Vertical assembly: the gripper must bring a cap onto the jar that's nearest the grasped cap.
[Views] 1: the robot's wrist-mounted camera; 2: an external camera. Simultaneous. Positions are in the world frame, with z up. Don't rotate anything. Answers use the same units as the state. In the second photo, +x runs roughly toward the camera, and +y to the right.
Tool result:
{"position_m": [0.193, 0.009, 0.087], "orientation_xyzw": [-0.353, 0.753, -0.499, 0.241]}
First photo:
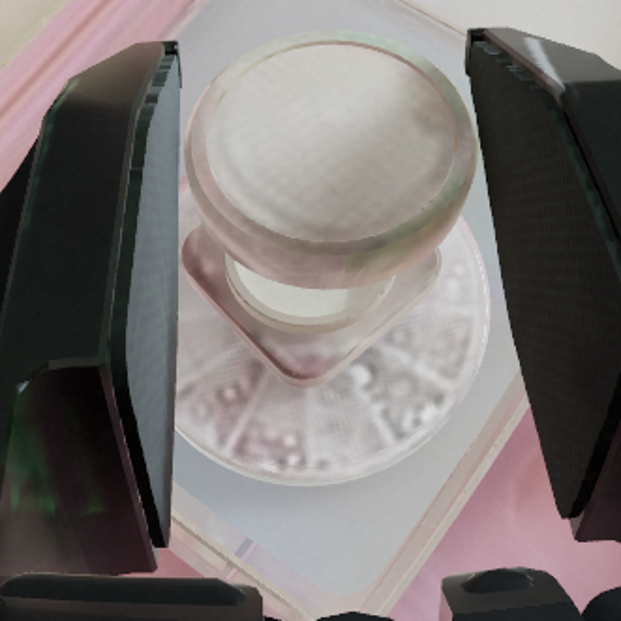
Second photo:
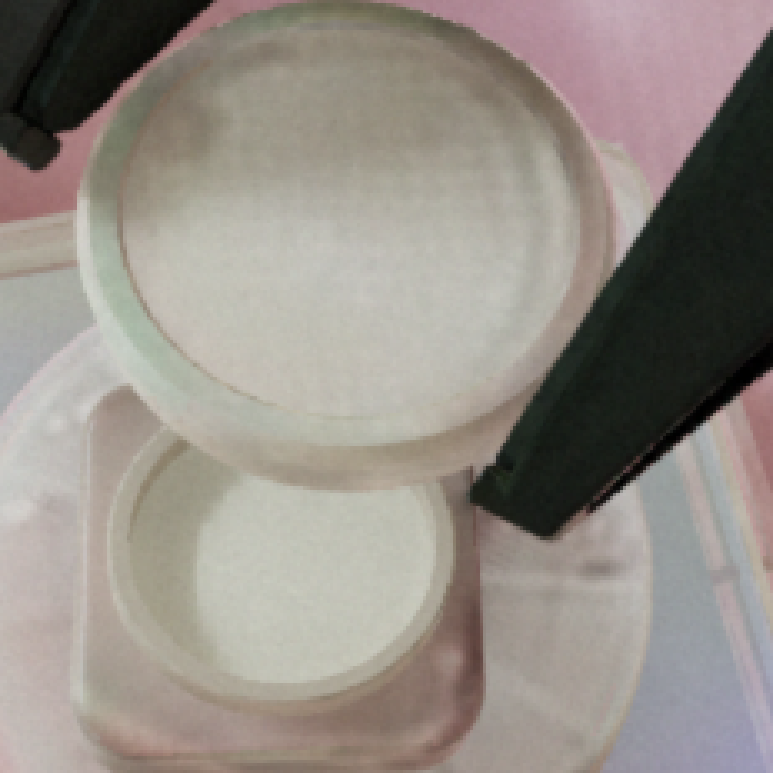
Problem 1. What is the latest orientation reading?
[-0.353, 0.753, -0.499, 0.241]
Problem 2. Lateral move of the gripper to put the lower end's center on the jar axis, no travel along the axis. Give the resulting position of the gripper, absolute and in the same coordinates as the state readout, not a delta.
[0.198, 0.006, 0.087]
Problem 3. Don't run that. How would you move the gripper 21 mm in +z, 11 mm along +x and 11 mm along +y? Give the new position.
[0.204, 0.020, 0.108]
